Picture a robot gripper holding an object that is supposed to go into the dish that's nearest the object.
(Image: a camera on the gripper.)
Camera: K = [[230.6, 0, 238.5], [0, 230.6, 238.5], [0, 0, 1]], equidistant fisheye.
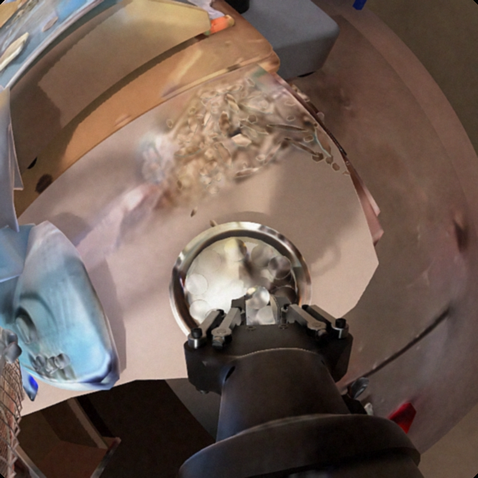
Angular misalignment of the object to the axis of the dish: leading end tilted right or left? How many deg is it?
Unclear from this view: probably between 14° left and 24° right. A closer look or another angle would help.
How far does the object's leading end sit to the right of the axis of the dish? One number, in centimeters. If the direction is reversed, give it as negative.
+1.63
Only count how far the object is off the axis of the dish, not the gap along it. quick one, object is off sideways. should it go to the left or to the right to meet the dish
to the left
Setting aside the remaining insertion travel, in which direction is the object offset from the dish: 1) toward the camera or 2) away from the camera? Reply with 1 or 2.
2
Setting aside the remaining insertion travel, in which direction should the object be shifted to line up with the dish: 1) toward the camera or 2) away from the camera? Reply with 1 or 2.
1
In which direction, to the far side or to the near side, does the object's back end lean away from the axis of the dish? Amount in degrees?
Unclear from this view: somewhere between 18° to the near side and 20° to the far side. A closer look or another angle would help.
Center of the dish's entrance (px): [240, 295]
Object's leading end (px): [257, 297]
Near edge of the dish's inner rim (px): [229, 227]
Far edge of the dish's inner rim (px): [251, 354]
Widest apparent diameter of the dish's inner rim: 133 px
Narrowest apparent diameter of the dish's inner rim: 128 px
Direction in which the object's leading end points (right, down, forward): [0.00, -0.06, 1.00]
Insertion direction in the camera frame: [0.00, -0.01, 1.00]
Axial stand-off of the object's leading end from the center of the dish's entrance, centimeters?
Unclear from nearly end-on: about 0.00 to 1.00 cm. A look from the side would help.
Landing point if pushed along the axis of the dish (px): [257, 296]
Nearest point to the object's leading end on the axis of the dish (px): [240, 296]
